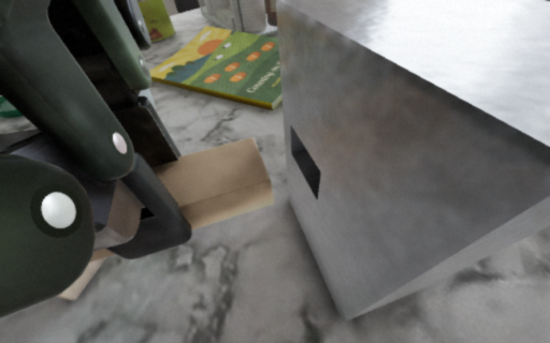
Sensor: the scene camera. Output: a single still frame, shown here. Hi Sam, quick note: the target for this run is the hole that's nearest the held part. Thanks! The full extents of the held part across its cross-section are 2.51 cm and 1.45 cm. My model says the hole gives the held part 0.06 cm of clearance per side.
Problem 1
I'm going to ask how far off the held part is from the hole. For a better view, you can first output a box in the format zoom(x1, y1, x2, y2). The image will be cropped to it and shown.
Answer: zoom(110, 100, 330, 320)
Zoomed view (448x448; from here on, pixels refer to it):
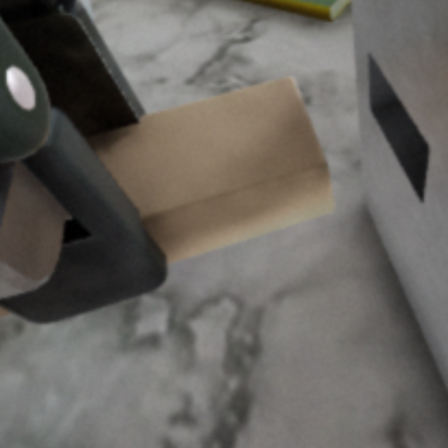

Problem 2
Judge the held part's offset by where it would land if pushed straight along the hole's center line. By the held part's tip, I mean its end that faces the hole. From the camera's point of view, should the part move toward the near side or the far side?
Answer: Toward the near side.

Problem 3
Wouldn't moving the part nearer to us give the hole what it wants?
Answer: Yes

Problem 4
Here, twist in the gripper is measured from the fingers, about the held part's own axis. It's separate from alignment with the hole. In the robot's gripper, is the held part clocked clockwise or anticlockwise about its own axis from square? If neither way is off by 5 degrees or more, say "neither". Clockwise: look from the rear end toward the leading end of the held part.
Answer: neither

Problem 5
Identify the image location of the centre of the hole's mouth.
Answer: [394, 124]

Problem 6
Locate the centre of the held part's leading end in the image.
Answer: [314, 140]

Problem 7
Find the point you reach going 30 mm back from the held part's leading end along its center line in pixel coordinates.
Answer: [157, 186]

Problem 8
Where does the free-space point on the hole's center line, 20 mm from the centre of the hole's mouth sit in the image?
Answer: [288, 155]

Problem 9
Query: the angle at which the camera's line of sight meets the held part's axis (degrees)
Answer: 85.3 degrees

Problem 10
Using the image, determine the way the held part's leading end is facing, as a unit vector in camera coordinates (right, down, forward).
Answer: [0.95, -0.28, 0.13]

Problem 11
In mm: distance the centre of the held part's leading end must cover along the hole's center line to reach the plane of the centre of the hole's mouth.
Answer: 14 mm

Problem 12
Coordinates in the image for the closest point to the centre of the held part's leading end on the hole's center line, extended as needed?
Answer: [319, 146]

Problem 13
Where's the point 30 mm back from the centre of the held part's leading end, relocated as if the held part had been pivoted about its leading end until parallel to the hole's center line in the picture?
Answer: [157, 186]

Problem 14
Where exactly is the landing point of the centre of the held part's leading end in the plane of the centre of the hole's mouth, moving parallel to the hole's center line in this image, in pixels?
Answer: [383, 120]
